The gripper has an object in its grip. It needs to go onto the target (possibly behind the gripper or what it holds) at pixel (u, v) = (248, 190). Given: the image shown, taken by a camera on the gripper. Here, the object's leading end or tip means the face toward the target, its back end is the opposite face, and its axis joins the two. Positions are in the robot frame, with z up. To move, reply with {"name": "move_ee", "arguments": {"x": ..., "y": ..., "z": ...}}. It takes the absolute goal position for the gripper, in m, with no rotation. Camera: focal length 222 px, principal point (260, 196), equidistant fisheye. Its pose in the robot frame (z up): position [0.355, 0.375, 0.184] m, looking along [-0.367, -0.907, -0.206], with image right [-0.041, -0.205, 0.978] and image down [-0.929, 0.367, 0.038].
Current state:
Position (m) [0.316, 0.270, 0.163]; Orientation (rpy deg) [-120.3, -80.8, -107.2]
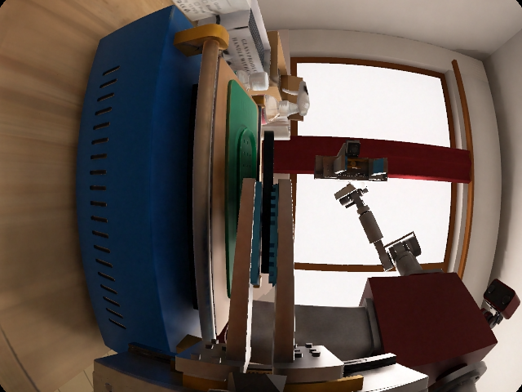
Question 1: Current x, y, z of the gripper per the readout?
[0.316, 0.270, 0.163]
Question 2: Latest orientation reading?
[-120.3, -80.8, -107.2]
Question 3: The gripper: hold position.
{"name": "move_ee", "arguments": {"x": 0.316, "y": 0.270, "z": 0.163}}
